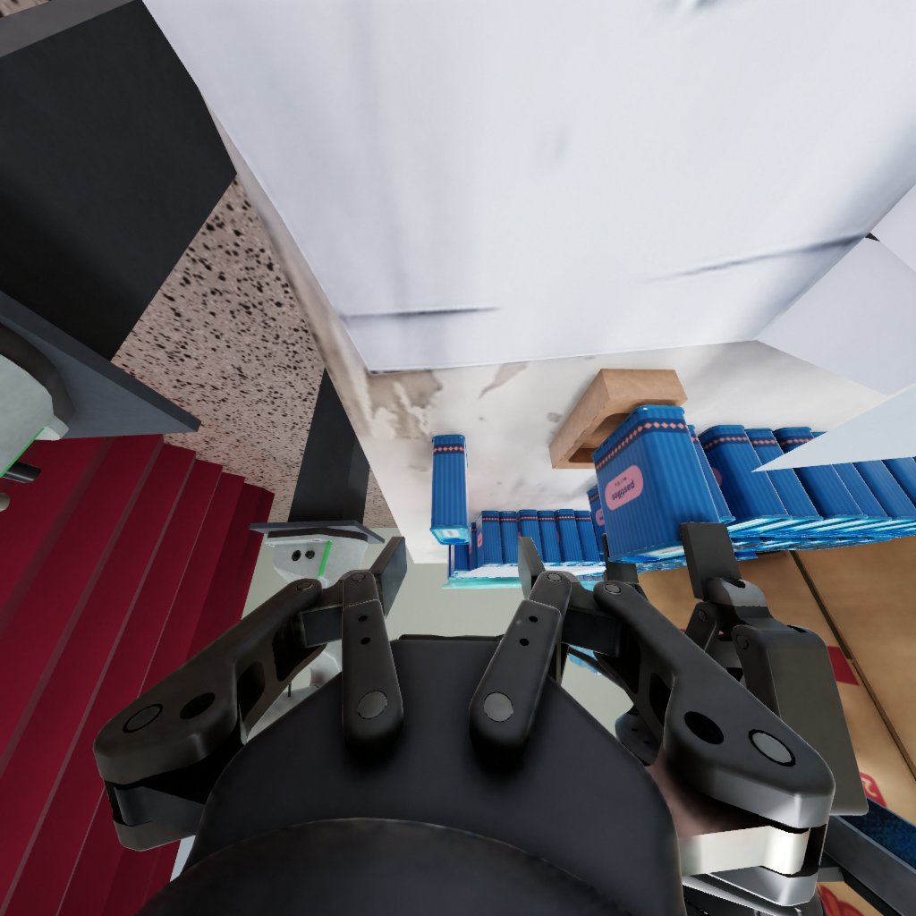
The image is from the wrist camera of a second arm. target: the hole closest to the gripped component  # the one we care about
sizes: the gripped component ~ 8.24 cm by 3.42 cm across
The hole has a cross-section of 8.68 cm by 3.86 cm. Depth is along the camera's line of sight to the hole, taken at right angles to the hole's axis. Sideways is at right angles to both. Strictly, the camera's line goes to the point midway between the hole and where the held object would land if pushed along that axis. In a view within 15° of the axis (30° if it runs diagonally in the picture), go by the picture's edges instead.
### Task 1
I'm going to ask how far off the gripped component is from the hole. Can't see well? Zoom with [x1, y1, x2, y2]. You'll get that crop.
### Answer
[510, 310, 760, 560]
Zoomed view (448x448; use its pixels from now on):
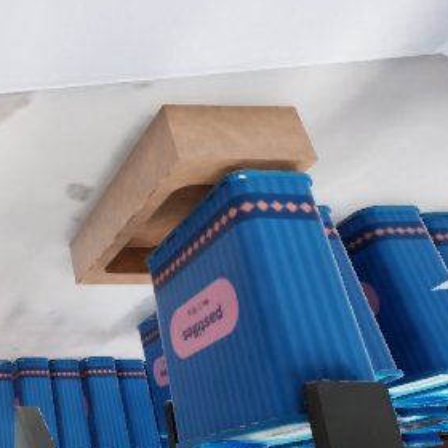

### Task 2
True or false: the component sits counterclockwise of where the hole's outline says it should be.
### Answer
True.

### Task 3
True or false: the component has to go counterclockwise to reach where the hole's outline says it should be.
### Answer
False.

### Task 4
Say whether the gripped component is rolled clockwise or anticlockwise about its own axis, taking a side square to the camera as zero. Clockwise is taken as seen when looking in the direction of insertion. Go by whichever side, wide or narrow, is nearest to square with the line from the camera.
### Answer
Clockwise

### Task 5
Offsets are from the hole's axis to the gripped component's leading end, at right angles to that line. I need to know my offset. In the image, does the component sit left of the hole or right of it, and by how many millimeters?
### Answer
Right of it, 18.5 mm

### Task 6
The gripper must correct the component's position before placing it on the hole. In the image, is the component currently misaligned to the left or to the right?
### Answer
To the right

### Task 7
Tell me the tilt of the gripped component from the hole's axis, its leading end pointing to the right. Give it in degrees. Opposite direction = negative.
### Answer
3

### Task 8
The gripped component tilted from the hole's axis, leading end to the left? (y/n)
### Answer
No

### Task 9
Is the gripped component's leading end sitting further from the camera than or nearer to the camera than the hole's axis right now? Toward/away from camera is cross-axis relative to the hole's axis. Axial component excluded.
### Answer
Nearer

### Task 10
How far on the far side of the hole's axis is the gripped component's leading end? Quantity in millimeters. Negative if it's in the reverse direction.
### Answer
-9.5
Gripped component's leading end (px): (216, 224)
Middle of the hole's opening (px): (172, 235)
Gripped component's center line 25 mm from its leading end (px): (228, 275)
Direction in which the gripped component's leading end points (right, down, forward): [0.05, -0.90, 0.43]
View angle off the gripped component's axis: 63°
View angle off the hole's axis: 65°
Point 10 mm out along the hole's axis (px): (177, 254)
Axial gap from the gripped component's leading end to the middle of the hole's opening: 4.5 mm
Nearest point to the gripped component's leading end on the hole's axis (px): (174, 244)
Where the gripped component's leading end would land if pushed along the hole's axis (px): (213, 216)
